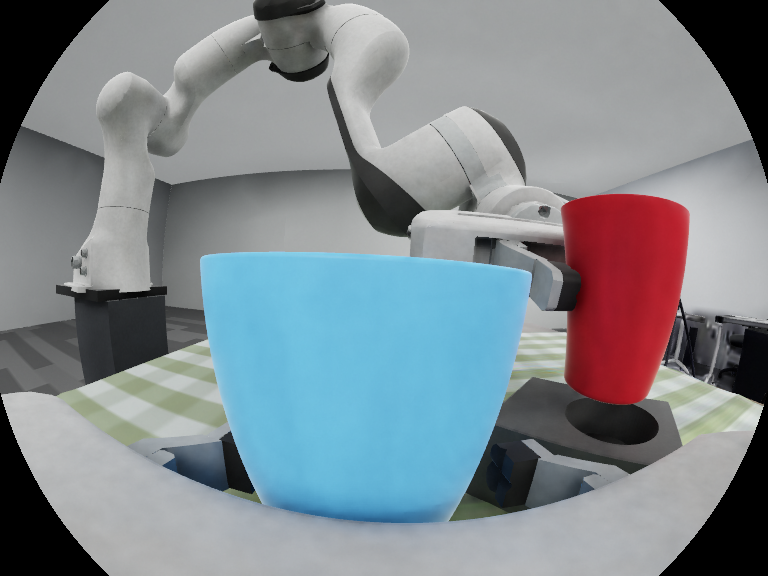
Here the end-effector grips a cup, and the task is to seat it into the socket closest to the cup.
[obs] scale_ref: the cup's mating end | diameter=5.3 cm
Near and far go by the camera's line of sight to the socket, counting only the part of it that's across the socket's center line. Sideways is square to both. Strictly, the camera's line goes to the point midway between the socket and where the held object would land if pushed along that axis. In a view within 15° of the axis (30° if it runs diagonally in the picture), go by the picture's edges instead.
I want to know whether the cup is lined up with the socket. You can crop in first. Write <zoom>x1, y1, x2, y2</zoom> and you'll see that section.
<zoom>400, 180, 740, 520</zoom>
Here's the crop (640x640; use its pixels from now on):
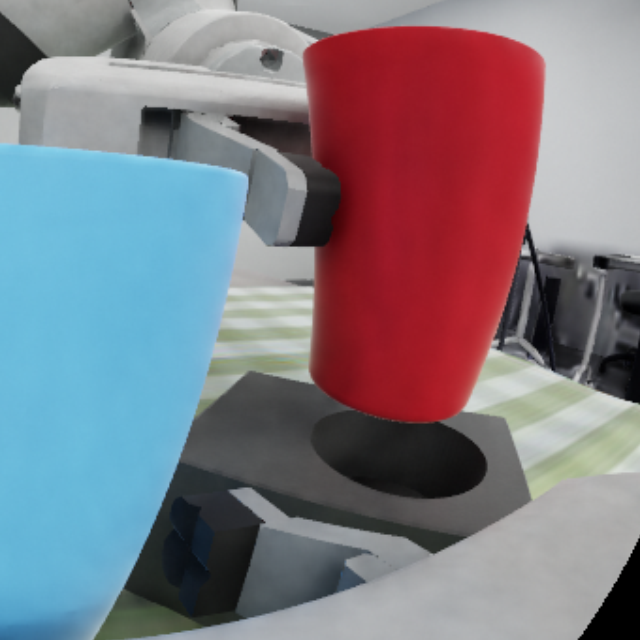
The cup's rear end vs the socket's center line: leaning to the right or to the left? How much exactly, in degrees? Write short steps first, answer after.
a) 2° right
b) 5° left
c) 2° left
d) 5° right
Leading end at (387, 385)
50 mm back along its center line: (422, 190)
If it were straight, that would be at (415, 189)
The difference has a component of 6.7 px to the right
At about 3.62 px/mm, that's 6.7 / 3.62 = 1.9 mm
Its rear end leans asin(1.9 / 50) = 2° that way, so its leading end points to the left
=> a
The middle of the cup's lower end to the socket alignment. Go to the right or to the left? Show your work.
Leading end at (387, 385), socket at (400, 447)
Gap along the axis ≈ 16.4 mm
Pushed straight in, it lands at (372, 442)
Its miss has a component of 28.1 px to the left
Scale that way ≈ 3.33 px/mm
Offset = 28.1 / 3.33 = 8.4 mm
=> right
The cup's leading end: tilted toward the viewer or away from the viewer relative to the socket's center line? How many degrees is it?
2° away
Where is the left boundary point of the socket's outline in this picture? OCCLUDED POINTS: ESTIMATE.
(313, 426)
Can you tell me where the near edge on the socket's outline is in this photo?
(387, 493)
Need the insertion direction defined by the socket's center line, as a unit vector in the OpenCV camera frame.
[-0.05, 1.00, 0.05]
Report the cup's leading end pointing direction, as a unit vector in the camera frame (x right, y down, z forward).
[-0.04, 0.99, 0.10]
